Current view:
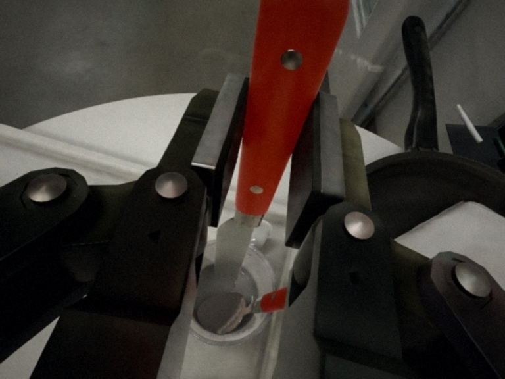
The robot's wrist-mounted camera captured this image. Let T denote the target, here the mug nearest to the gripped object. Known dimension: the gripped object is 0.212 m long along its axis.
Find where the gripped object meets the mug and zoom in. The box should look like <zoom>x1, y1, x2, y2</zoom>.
<zoom>140, 209, 310, 379</zoom>
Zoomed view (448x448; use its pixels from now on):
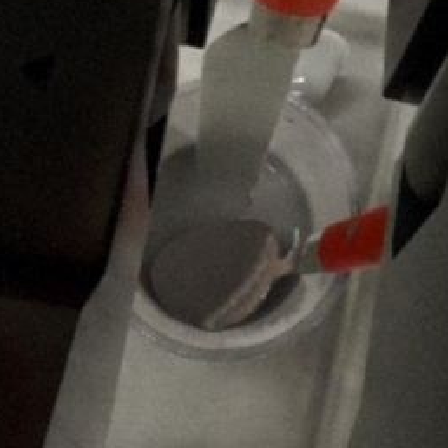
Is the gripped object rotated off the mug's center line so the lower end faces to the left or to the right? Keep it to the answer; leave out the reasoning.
Left
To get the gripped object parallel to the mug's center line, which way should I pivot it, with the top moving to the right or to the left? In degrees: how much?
2 degrees left
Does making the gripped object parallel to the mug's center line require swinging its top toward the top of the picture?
No
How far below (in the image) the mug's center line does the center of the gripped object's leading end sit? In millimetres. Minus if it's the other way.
-0.5
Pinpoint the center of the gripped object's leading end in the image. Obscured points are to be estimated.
(230, 203)
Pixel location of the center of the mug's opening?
(226, 209)
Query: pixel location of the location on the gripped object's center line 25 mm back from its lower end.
(236, 176)
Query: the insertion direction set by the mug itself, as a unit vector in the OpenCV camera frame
[-0.10, 0.39, 0.92]
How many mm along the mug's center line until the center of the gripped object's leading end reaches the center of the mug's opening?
Can't tell exactly from nearly end-on: roughly 1 to 27 mm. A side view would settle it.
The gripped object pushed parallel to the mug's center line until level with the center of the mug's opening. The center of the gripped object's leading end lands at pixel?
(228, 208)
